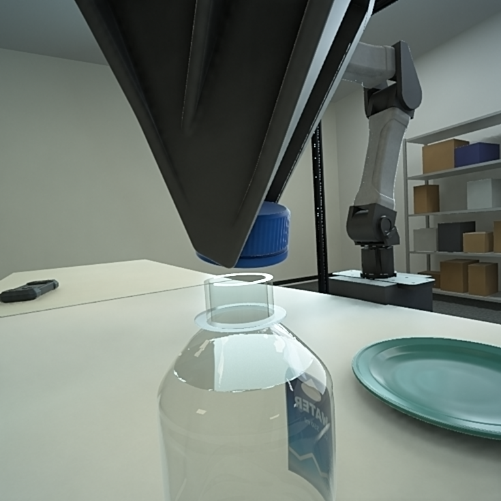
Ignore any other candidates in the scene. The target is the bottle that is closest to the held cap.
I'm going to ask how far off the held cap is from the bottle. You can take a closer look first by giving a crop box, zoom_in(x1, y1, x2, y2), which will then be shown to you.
zoom_in(170, 190, 330, 350)
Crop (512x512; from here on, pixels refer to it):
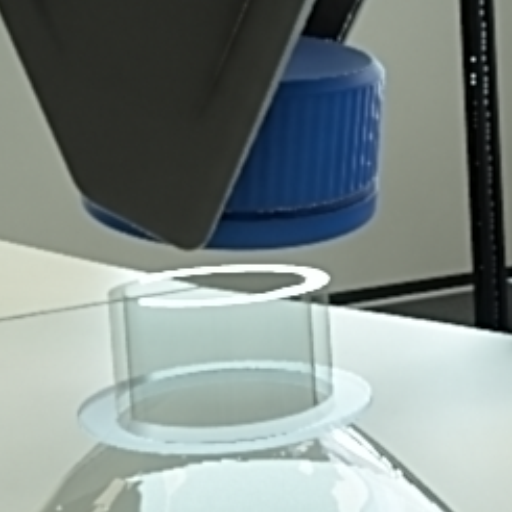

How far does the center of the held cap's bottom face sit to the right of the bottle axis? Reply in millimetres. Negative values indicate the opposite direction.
1.8

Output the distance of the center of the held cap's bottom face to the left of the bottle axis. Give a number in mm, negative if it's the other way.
-1.8

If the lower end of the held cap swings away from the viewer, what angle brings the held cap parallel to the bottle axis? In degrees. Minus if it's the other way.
-15

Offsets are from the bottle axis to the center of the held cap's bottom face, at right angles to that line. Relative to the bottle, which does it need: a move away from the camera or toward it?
away

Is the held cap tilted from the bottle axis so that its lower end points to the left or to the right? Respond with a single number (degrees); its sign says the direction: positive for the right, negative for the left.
-5

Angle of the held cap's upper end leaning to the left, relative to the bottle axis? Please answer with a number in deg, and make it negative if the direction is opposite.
-5
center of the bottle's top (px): [218, 283]
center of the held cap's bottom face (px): [229, 198]
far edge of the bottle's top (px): [217, 268]
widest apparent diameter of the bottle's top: 220 px
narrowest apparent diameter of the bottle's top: 34 px
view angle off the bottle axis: 81°
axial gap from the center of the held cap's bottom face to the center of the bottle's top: 9.6 mm
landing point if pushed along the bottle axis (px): [235, 290]
